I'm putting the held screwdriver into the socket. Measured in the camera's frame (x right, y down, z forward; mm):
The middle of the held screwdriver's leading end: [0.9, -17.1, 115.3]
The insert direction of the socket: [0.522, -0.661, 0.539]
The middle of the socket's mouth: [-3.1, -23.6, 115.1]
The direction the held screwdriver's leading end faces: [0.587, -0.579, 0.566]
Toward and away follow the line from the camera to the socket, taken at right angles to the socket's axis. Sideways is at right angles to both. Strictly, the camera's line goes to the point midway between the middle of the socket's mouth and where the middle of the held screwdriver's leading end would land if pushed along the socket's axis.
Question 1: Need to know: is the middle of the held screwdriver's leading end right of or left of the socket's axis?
Right

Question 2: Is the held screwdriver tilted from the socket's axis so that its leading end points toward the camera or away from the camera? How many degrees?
1° away

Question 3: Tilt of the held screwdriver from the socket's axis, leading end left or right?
Right

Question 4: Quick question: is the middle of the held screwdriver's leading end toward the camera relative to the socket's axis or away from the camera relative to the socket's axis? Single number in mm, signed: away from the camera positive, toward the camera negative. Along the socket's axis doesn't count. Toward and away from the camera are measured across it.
0.5
